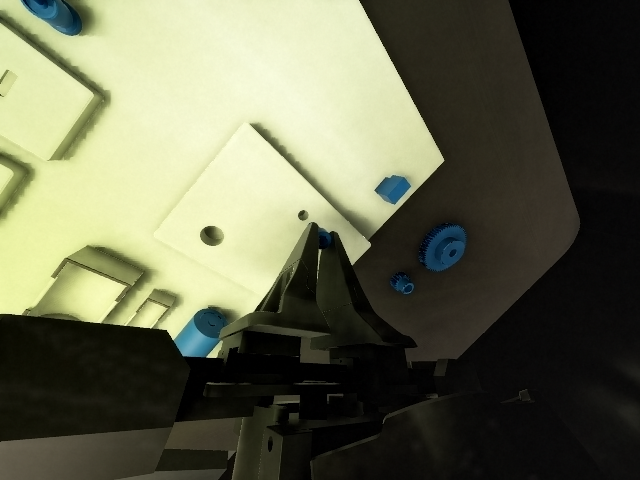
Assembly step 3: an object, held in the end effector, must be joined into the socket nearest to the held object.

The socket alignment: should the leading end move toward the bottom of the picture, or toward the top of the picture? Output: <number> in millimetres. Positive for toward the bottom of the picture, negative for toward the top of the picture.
-3.4
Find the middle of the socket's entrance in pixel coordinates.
(303, 215)
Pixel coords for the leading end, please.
(312, 226)
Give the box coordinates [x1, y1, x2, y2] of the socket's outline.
[298, 210, 308, 220]
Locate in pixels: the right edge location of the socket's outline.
(308, 215)
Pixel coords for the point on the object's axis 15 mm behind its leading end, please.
(317, 233)
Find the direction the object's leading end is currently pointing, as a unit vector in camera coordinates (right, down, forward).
[-0.26, -0.38, 0.89]
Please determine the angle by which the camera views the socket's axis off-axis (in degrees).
20.3
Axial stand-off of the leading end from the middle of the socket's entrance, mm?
20.1 mm
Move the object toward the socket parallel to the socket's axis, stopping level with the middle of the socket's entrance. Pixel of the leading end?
(306, 219)
